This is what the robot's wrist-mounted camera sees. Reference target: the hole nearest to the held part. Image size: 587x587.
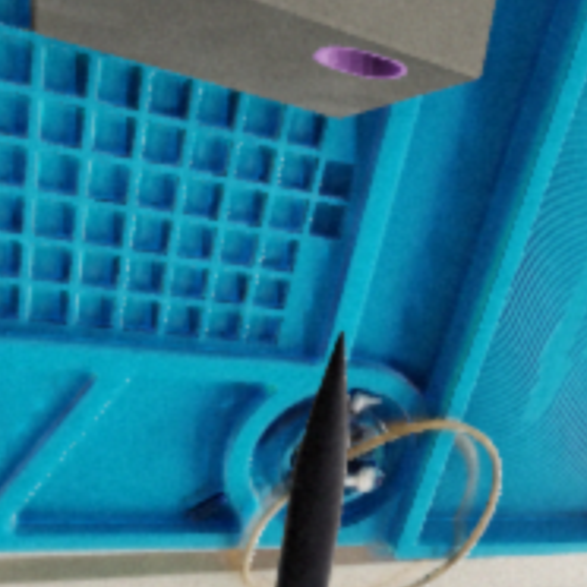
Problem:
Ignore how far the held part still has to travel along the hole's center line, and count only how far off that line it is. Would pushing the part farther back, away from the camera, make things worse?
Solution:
No
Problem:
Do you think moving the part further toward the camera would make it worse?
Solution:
Yes
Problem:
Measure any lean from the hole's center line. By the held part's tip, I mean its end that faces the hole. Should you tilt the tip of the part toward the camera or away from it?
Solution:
away
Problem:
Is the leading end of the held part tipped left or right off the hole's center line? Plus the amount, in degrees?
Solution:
left, 1°
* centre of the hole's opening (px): (360, 63)
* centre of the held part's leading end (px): (342, 331)
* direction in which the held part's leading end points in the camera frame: [0.15, -0.97, -0.21]
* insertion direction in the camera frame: [0.16, -0.98, -0.14]
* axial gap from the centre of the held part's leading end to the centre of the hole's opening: 28.1 mm
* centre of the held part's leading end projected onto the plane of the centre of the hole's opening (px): (387, 63)
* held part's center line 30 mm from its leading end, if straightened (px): (299, 586)
